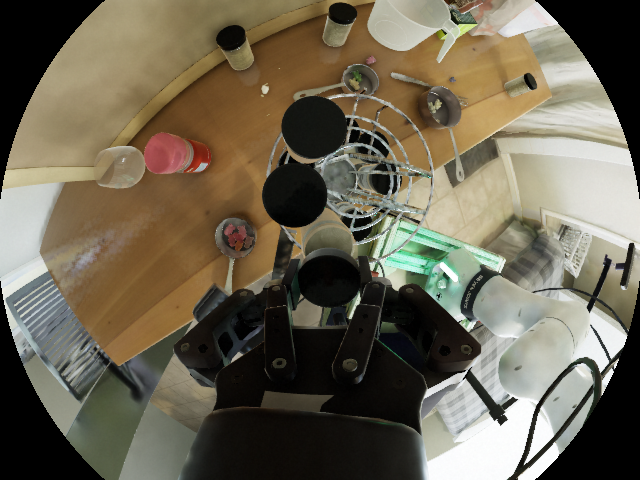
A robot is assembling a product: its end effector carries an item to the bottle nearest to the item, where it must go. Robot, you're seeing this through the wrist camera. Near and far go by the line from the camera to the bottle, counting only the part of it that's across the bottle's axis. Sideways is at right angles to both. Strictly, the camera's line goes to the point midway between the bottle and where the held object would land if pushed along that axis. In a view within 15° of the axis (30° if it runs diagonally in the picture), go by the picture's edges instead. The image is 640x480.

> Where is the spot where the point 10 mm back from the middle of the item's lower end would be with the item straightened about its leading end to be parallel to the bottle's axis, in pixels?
(331, 280)
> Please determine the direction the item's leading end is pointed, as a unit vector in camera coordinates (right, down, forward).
[0.09, -0.40, 0.91]
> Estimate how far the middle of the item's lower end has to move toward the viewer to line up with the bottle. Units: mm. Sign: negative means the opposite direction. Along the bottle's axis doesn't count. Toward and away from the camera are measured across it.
13.5
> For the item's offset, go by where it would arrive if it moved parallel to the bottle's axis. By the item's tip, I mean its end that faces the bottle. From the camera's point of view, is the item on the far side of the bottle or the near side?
The far side
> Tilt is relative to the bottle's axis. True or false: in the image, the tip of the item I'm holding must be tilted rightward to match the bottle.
False
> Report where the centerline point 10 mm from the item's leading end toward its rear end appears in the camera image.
(328, 282)
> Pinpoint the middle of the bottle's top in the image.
(329, 248)
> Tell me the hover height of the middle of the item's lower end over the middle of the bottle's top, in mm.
16.8 mm
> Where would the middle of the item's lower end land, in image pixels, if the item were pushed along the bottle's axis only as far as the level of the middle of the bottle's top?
(326, 265)
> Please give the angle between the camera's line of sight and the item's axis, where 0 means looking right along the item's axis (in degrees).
33°
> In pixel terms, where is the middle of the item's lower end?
(329, 274)
